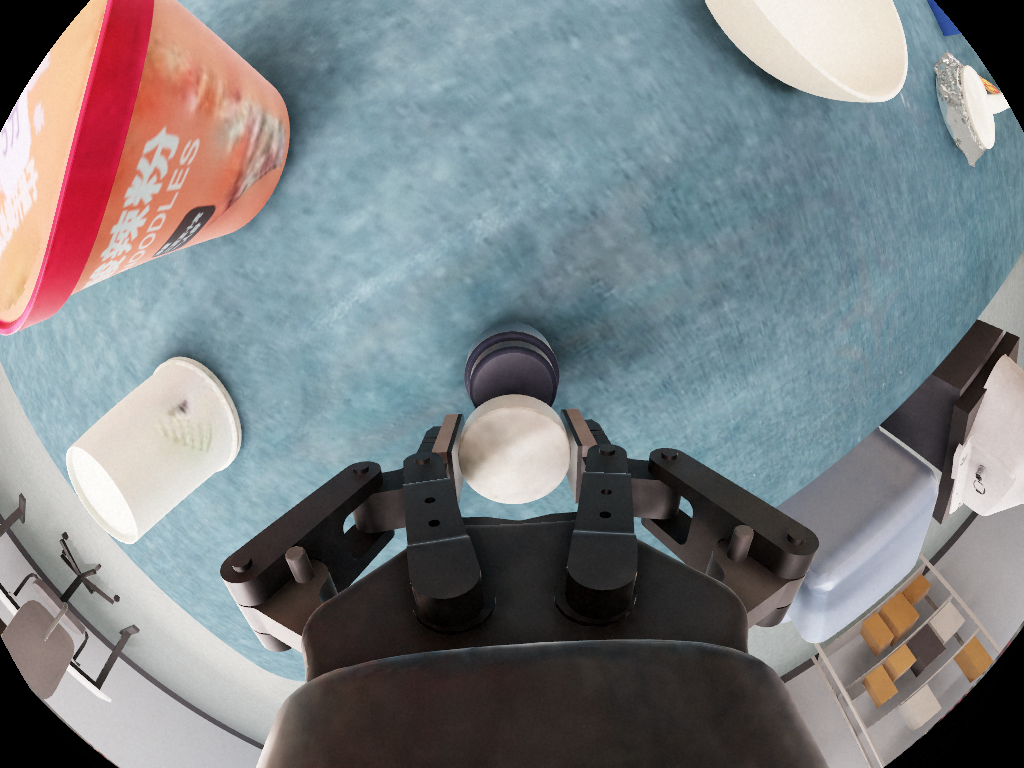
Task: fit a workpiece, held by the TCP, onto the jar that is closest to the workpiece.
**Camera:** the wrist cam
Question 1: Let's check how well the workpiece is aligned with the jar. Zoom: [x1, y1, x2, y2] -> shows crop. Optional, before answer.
[370, 270, 640, 540]
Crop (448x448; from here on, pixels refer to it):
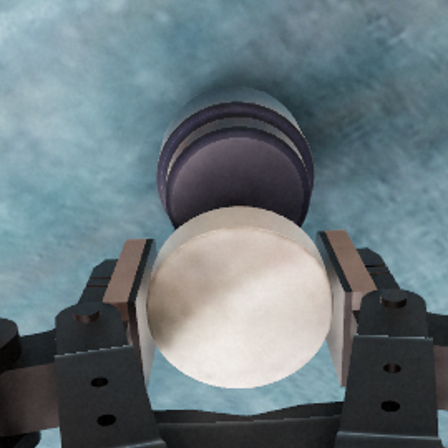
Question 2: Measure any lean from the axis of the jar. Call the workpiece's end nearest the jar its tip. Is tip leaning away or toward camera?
away
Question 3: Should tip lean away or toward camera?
toward
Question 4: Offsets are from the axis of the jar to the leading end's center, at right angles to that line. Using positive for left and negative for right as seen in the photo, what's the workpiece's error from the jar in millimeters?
+2 mm
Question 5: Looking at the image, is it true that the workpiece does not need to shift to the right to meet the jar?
No
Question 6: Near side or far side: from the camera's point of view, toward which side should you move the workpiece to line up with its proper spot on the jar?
Near side
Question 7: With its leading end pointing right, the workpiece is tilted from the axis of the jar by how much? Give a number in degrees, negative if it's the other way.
1
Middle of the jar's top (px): (238, 200)
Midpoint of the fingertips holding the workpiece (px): (237, 280)
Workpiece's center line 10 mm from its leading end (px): (240, 308)
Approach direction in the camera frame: [-0.05, -0.38, 0.92]
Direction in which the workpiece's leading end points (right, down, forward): [-0.03, -0.34, 0.94]
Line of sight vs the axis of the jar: 24 degrees
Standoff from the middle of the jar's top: 11 mm
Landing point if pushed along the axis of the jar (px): (236, 263)
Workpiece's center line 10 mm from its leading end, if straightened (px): (240, 310)
